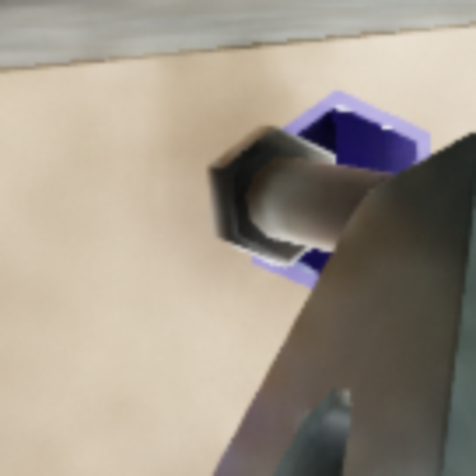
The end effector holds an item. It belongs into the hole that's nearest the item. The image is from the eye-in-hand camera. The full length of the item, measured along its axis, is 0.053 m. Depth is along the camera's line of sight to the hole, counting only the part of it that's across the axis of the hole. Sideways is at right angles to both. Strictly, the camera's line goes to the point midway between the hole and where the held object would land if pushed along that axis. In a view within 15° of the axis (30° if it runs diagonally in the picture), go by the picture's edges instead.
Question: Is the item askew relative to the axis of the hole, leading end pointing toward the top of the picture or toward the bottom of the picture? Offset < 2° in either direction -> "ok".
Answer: down
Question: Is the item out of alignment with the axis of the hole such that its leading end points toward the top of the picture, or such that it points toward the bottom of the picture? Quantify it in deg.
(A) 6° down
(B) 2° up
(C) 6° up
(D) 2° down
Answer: A
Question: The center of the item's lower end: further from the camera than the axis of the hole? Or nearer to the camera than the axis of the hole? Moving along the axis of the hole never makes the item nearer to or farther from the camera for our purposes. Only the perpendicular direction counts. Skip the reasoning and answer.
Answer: nearer
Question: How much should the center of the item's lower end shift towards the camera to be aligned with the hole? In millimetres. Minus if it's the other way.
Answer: -6.6
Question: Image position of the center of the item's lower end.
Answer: (262, 193)
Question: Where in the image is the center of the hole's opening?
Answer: (341, 197)
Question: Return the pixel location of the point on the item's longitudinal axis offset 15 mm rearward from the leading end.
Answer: (347, 210)
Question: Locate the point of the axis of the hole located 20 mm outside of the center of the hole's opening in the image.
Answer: (456, 253)
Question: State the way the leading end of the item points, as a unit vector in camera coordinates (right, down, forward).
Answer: [-0.39, -0.04, 0.92]
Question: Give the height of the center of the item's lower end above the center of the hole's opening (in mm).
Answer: 3.2 mm
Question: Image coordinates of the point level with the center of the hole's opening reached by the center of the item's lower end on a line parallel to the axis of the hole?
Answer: (247, 185)
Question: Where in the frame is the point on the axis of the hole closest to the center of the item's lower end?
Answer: (358, 205)
